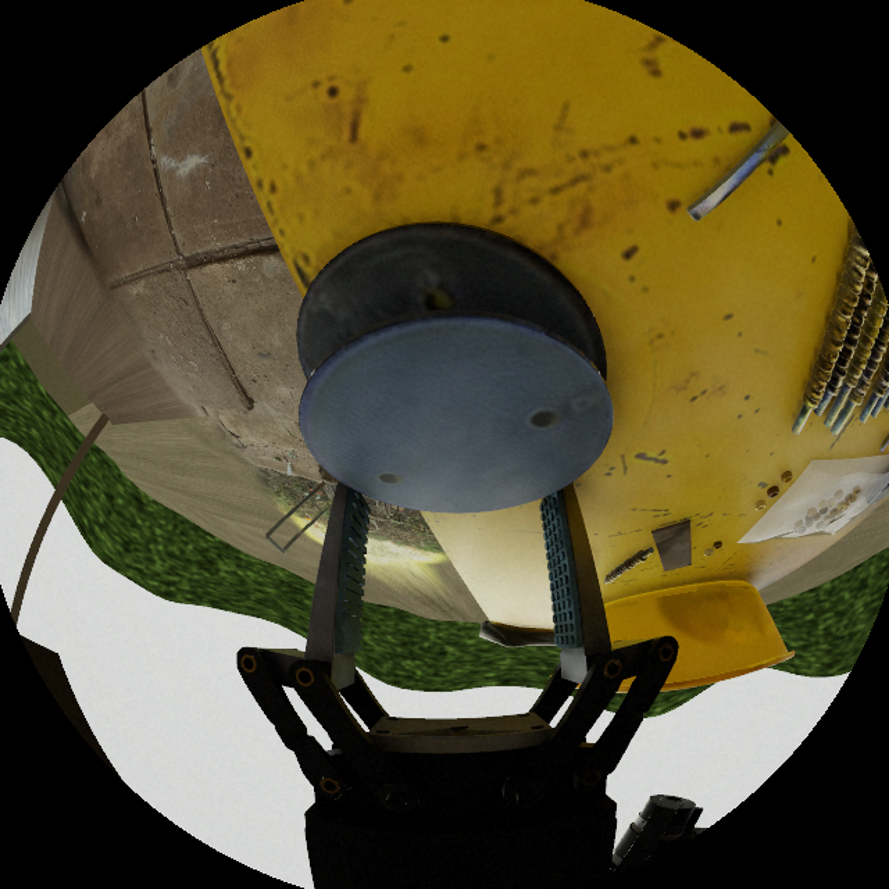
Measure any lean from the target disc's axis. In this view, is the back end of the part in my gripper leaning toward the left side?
No

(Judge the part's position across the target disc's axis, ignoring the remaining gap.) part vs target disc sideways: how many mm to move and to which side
8.1 mm, left

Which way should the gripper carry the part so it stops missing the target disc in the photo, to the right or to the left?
It should carry it to the left.

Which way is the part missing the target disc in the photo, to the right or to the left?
It's missing it to the right.

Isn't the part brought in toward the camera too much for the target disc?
No

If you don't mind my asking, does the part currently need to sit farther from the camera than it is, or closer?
closer

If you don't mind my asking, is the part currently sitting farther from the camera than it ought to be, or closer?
farther
